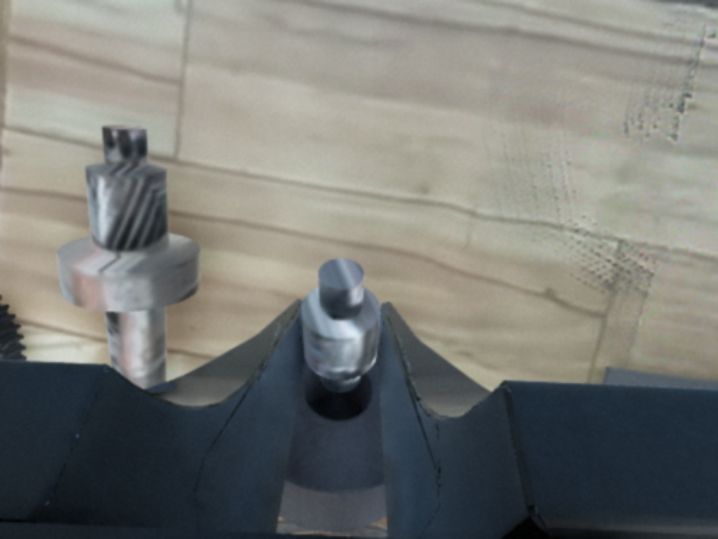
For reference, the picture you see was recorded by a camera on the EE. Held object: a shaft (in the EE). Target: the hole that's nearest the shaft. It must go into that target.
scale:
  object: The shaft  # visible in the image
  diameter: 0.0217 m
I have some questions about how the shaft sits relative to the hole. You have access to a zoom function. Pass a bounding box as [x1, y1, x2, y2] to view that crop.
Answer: [190, 180, 510, 500]
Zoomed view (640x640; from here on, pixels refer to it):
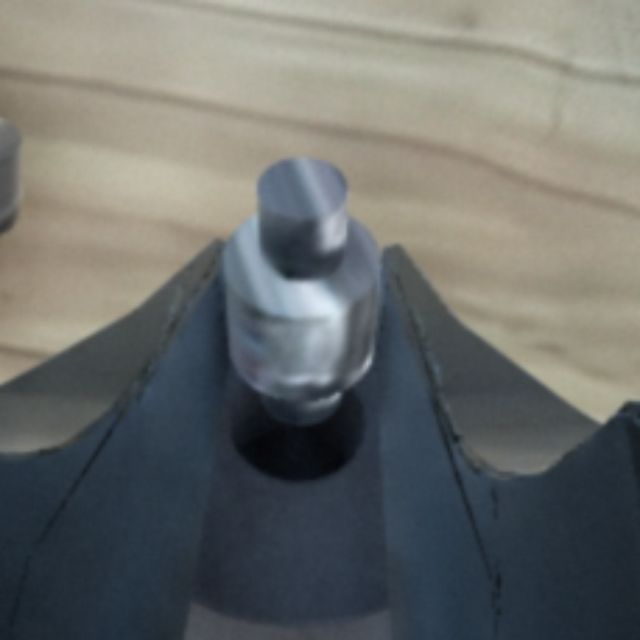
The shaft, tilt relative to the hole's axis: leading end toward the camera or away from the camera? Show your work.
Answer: If it were straight, the shaft would be seen about 35° from end-on
It's seen about 37° from end-on
Its back end leans 37 - 35 = 2° away from the camera, so its leading end points toward the camera
Final answer: Toward
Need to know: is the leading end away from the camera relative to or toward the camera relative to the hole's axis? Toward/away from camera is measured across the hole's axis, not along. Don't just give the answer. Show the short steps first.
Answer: Leading end at (301, 391), hole at (296, 418)
Gap along the axis ≈ 14.9 mm
Pushed straight in, it lands at (296, 442)
Its miss has a component of 24.3 px toward the camera
Scale that way ≈ 5.11 px/mm
Offset = 24.3 / 5.11 = 4.8 mm
Final answer: Toward
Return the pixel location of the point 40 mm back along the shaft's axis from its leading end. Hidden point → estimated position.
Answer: (302, 204)
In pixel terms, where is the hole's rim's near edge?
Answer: (290, 481)
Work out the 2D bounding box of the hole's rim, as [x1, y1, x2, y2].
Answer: [227, 361, 365, 481]
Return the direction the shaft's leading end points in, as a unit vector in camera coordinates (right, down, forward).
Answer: [-0.03, 0.76, 0.65]
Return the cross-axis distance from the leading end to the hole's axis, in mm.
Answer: 4.8 mm
